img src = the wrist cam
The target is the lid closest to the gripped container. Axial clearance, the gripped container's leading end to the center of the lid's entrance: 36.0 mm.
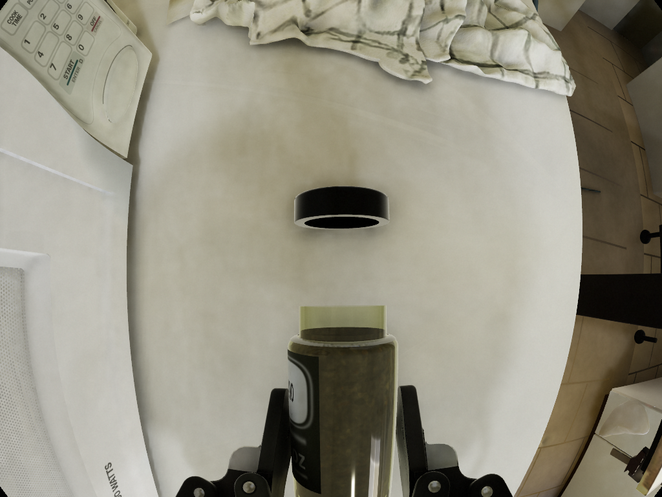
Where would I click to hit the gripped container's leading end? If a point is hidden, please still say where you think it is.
(342, 306)

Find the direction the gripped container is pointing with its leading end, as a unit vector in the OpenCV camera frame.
[-0.01, -0.98, 0.19]

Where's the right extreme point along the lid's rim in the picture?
(379, 223)

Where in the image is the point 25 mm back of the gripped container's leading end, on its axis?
(343, 367)

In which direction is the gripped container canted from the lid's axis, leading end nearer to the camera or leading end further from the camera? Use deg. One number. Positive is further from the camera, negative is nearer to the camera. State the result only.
7

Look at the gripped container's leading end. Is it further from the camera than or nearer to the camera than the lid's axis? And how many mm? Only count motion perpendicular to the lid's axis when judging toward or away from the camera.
Can't tell exactly from this view: somewhere between 26 mm nearer and 13 mm nearer. I'd look again from closer, or from another side.

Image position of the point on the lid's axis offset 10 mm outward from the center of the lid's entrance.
(342, 244)

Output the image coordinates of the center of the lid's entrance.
(341, 223)

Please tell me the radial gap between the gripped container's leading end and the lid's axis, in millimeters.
19 mm
